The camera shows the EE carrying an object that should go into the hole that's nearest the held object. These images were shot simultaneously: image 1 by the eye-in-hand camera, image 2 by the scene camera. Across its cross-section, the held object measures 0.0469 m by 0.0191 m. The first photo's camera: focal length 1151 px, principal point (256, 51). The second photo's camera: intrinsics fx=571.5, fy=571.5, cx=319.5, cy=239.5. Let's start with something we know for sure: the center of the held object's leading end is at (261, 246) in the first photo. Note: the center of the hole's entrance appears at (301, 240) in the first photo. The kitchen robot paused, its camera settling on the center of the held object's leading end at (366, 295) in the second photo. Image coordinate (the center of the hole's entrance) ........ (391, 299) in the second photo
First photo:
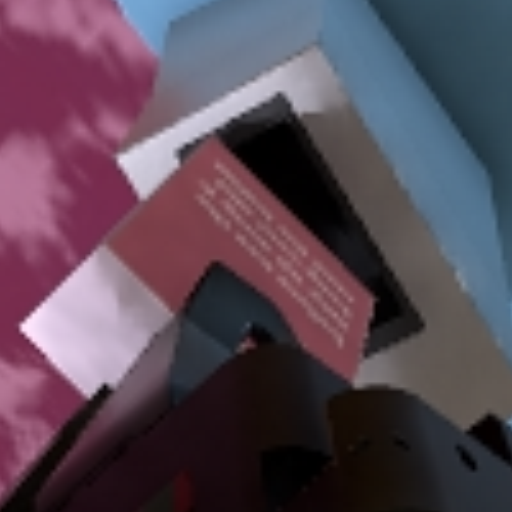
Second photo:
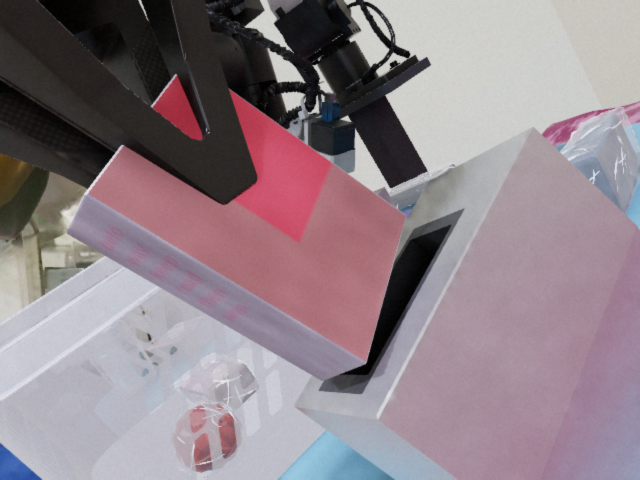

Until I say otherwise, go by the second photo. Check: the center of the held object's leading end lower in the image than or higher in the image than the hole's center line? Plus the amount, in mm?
3 mm lower

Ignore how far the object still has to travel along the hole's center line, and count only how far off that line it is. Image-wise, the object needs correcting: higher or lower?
Higher

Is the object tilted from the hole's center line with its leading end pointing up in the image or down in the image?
Up

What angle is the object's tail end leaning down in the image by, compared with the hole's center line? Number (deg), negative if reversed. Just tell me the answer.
5.3

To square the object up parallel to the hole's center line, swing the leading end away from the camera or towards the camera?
Towards

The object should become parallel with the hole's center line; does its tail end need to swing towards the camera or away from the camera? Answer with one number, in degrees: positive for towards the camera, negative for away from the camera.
-4.9

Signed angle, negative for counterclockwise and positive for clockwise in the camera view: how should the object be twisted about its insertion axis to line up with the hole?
15.4°

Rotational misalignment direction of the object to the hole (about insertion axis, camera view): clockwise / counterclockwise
counterclockwise

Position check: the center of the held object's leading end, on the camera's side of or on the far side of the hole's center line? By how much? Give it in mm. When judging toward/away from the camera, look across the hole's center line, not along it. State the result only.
7 mm to the camera's side

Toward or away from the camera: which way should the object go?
Away from the camera

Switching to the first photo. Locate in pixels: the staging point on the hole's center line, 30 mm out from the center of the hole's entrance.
(293, 305)

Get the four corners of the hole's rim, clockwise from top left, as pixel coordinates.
(196, 167), (286, 118), (405, 313), (316, 357)

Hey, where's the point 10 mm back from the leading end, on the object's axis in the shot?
(252, 262)

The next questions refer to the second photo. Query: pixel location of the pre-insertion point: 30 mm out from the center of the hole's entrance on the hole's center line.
(309, 232)

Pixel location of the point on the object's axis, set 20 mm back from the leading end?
(305, 255)

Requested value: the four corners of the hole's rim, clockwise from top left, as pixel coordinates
(410, 239), (452, 224), (368, 375), (331, 374)

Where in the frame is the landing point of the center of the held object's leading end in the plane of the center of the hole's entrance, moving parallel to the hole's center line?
(391, 315)

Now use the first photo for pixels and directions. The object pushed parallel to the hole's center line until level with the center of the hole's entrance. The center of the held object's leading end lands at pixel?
(264, 229)

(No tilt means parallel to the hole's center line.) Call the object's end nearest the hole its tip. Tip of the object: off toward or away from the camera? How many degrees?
Away, 3.7°

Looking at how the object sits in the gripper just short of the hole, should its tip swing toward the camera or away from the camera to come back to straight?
Its tip should swing 3.7° toward the camera.

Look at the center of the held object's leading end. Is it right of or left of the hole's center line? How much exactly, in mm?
8 mm left

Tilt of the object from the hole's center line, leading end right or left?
Right

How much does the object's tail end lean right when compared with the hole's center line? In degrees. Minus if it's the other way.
-6.2

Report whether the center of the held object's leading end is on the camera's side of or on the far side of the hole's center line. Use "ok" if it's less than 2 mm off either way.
ok

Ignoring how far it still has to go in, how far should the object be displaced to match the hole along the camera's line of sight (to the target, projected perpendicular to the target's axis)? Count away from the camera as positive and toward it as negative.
+1 mm
